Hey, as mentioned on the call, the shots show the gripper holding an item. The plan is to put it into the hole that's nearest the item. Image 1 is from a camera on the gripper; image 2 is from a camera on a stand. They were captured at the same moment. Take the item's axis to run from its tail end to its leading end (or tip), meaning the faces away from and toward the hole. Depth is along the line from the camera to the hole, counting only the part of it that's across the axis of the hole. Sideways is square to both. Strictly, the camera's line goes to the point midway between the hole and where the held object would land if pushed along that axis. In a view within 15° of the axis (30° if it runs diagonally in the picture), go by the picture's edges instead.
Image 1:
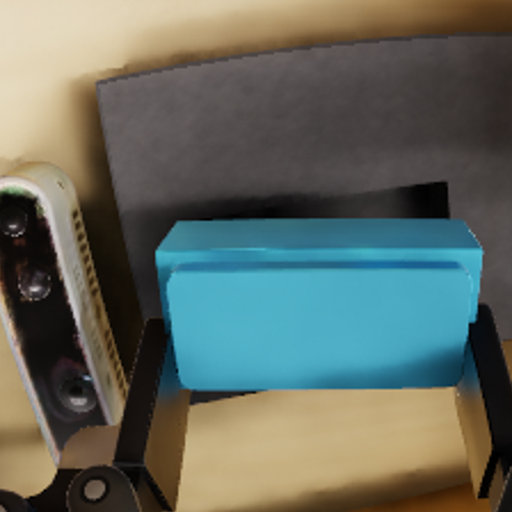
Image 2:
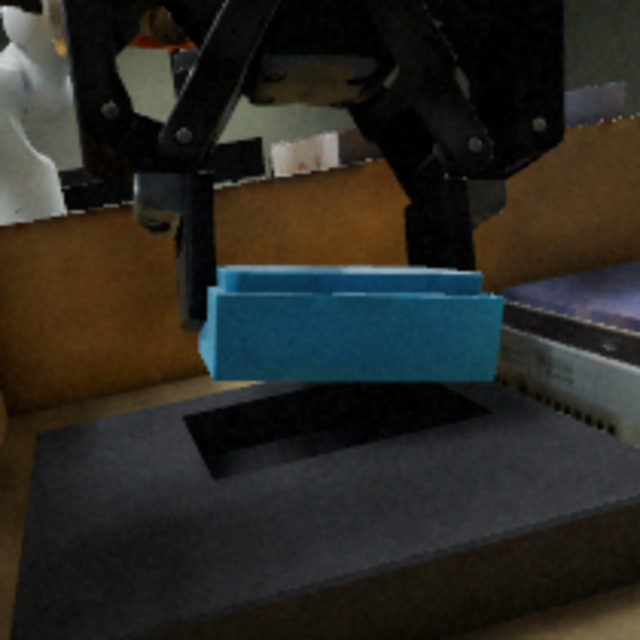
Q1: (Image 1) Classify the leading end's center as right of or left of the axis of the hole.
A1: left
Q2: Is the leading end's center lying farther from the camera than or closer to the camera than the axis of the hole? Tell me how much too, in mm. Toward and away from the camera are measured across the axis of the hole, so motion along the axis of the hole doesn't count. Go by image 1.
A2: 2.2 mm closer
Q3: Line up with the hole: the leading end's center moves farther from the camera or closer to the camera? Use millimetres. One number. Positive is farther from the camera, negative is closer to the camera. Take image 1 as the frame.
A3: 2.2
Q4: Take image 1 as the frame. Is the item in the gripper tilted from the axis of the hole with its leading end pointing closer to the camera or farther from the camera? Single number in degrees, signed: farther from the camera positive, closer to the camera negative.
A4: 0
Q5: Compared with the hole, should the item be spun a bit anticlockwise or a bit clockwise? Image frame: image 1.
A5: anticlockwise
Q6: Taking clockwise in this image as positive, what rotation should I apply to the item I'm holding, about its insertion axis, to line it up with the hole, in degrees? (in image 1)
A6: -7°
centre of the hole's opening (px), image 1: [323, 271]
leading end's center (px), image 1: [320, 284]
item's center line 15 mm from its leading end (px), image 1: [319, 313]
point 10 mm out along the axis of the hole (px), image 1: [330, 282]
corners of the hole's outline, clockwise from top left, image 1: [172, 225], [447, 180], [455, 313], [202, 362]
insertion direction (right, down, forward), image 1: [-0.23, -0.35, 0.91]
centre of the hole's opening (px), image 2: [323, 414]
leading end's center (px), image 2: [332, 365]
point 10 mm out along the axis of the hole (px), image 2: [320, 379]
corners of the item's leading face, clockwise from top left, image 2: [199, 351], [424, 352], [495, 381], [213, 381]
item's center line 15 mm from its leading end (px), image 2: [336, 305]
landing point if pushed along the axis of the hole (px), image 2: [336, 414]
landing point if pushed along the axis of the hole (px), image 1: [311, 268]
